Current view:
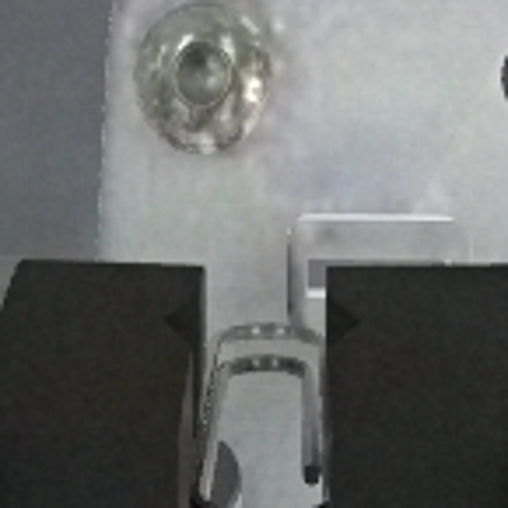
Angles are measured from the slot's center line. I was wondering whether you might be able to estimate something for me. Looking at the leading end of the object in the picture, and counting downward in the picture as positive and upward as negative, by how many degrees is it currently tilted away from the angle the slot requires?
-6.2°
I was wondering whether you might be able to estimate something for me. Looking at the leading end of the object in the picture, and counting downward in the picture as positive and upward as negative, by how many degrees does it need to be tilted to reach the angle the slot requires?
+6.2°
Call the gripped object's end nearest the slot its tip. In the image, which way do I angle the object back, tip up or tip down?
Tip down
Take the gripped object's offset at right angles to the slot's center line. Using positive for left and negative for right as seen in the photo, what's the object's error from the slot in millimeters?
+7.3 mm
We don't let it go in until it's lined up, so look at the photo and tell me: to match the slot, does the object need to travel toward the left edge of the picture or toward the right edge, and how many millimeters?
Toward the right edge, 7.3 mm
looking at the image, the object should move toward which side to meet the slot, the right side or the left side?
the right side
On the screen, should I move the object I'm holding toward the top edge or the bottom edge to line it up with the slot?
top
